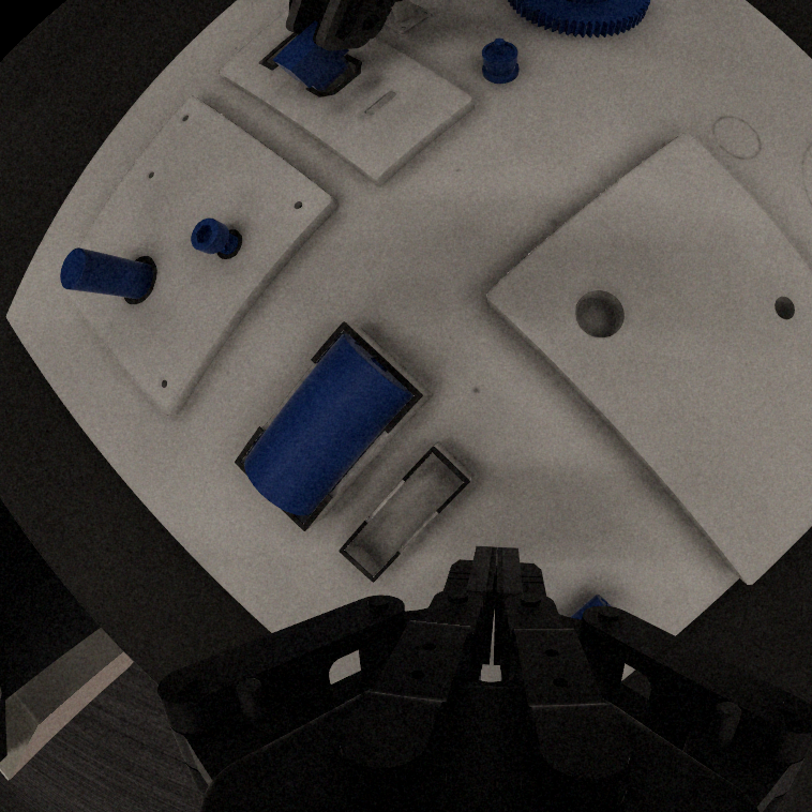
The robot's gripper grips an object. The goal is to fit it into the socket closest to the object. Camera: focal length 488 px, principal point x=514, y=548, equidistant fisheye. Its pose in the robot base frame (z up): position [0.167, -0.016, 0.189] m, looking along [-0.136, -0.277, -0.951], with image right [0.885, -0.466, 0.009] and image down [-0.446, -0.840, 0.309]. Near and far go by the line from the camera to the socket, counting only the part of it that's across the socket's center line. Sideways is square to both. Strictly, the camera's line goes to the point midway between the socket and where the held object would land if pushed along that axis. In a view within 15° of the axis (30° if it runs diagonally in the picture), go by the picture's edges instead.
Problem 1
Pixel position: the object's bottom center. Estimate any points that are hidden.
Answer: x=330, y=75
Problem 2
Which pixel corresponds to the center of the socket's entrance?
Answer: x=336, y=77
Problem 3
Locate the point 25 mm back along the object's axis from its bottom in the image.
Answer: x=303, y=46
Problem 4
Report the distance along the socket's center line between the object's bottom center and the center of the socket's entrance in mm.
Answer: 4.0 mm
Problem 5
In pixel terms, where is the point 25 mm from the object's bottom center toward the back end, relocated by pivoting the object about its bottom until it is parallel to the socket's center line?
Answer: x=310, y=41
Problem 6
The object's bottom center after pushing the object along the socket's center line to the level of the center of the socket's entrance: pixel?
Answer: x=333, y=79
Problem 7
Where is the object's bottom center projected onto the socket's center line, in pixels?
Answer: x=333, y=72
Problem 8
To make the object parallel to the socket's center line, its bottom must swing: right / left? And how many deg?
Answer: left, 6°
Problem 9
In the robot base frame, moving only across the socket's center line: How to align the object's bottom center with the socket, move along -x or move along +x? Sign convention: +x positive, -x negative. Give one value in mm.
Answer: 1.5
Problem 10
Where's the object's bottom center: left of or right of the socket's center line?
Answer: left
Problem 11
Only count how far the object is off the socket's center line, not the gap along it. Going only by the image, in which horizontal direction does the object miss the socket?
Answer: Leftward
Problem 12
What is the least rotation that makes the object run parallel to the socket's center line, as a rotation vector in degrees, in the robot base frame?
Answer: [-1, 7, 0]
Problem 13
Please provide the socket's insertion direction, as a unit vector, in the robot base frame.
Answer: [0.00, 0.00, -1.00]
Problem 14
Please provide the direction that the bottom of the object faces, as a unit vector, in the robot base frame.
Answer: [0.11, 0.02, -0.99]
